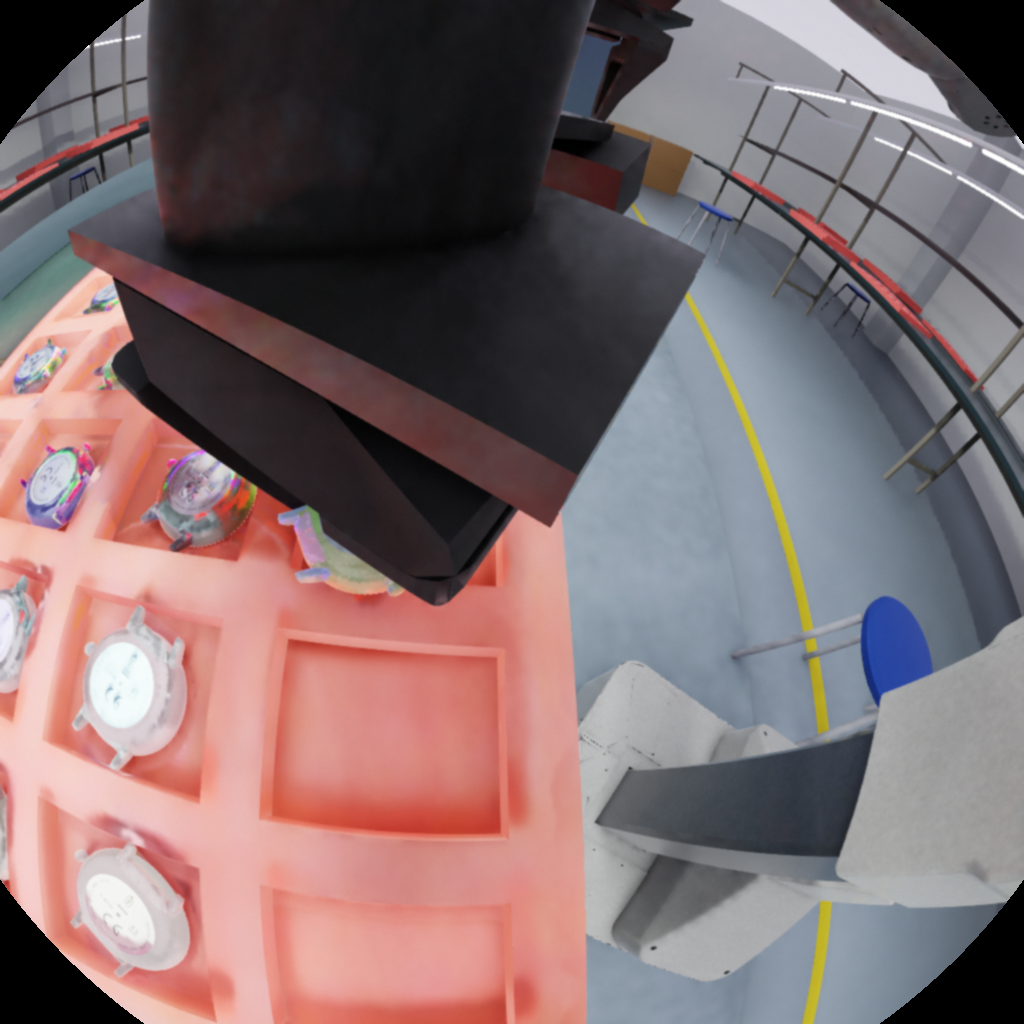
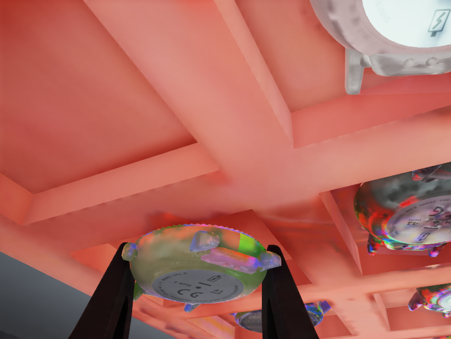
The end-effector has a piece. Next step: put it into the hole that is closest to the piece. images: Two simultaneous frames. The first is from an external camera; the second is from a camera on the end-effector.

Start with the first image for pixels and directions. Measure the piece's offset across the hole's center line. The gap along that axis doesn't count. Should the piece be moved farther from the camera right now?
Yes

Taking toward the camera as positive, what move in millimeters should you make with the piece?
-13.7 mm

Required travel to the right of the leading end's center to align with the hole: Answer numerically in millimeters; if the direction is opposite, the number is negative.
12.6
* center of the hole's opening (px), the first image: (404, 500)
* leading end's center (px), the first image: (367, 533)
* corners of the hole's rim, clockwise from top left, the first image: (327, 428), (501, 445), (504, 588), (288, 568)
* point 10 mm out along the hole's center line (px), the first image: (404, 482)
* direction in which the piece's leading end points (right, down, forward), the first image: [-0.19, 0.55, 0.81]
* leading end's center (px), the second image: (199, 253)
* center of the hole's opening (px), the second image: (197, 268)
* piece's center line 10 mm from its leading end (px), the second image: (198, 284)
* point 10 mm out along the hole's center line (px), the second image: (195, 296)
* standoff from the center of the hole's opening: 3.0 mm
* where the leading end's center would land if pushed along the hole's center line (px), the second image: (200, 245)
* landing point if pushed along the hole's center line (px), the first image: (368, 538)

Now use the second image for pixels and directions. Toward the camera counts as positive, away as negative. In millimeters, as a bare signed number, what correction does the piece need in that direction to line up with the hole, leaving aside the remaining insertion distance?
-18.6

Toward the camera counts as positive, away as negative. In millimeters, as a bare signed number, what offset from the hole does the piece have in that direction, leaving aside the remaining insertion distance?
18.6

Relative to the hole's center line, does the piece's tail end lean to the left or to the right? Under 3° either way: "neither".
neither

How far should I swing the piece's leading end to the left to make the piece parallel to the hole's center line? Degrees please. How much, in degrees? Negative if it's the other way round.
-1.0
